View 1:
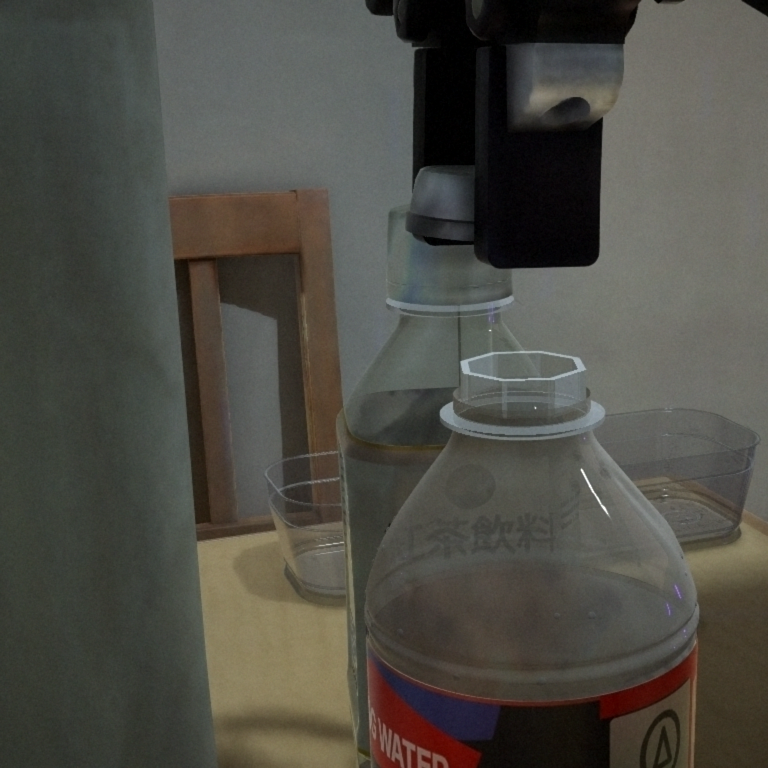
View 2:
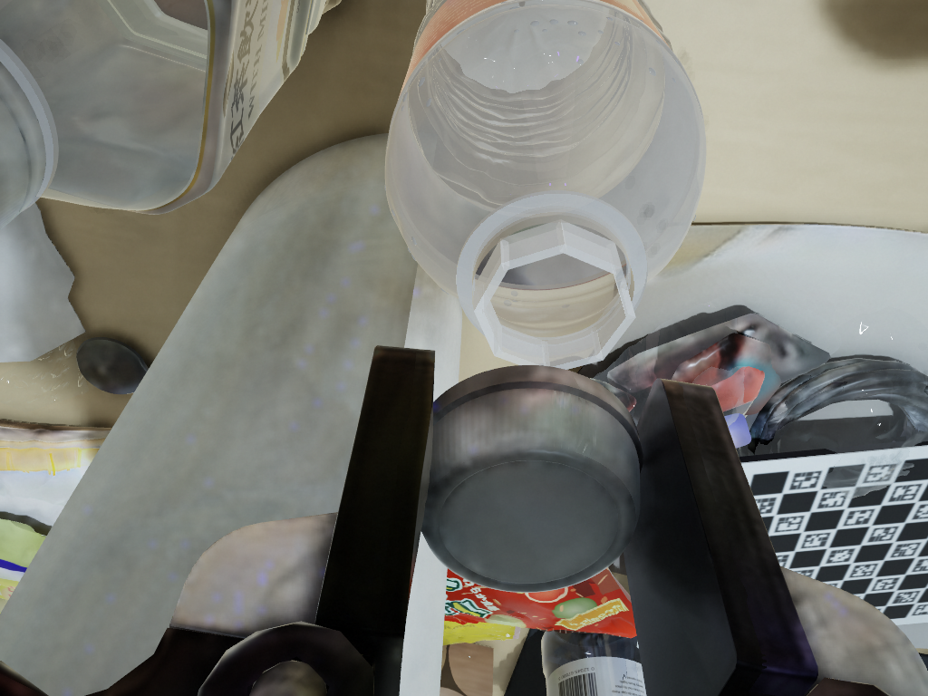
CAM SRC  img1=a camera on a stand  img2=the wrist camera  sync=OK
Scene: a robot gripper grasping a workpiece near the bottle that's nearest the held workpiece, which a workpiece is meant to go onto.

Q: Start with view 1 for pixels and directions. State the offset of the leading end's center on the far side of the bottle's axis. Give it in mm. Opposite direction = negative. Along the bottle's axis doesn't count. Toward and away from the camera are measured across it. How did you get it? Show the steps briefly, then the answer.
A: View 1: leading end at (484, 233), bottle at (522, 365)
View 2: leading end at (524, 457), bottle at (554, 314)
Let g be the gap along the axis, d the offset away from view 1's camera, and s the offset to the right in view 1
s ≈ -6.7 mm
In view 1 it looks 24.7 mm out along the axis: 0.97 g + 0.24 d = 24.7
In view 2 it looks -5.9 mm across the axis (right is positive): -0.78 d + 0.63 s = -5.9
Solving: g = 24.9 mm, d = 2.2 mm
=> 2.2

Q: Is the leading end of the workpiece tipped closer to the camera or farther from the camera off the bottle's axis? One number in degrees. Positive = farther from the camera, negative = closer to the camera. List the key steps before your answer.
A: Leading end at (484, 233)
10 mm back along its center line: (487, 179)
If it were straight, that would be at (484, 179)
The difference has a component of 0.2 px farther from the camera
At about 0.58 px/mm, that's 0.2 / 0.58 = 0.3 mm
Its rear end leans asin(0.3 / 10) = 2° that way, so its leading end points closer to the camera
=> -2

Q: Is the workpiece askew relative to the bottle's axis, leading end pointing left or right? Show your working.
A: Leading end at (484, 233)
10 mm back along its center line: (487, 179)
If it were straight, that would be at (484, 179)
The difference has a component of 3.6 px right
At about 5.41 px/mm, that's 3.6 / 5.41 = 0.7 mm
Its rear end leans asin(0.7 / 10) = 4° that way, so its leading end points left
=> left
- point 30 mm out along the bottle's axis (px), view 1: (520, 206)
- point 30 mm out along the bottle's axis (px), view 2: (572, 464)
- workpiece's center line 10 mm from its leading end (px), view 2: (528, 517)
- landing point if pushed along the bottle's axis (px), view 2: (519, 338)
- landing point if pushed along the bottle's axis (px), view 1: (486, 362)

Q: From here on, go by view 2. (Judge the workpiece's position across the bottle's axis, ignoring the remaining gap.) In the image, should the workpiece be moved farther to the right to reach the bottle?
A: Yes

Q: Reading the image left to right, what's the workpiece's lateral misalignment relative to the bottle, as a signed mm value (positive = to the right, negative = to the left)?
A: -5.8 mm

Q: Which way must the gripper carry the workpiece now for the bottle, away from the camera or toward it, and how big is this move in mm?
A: Toward the camera, 4.0 mm.

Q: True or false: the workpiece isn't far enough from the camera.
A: False
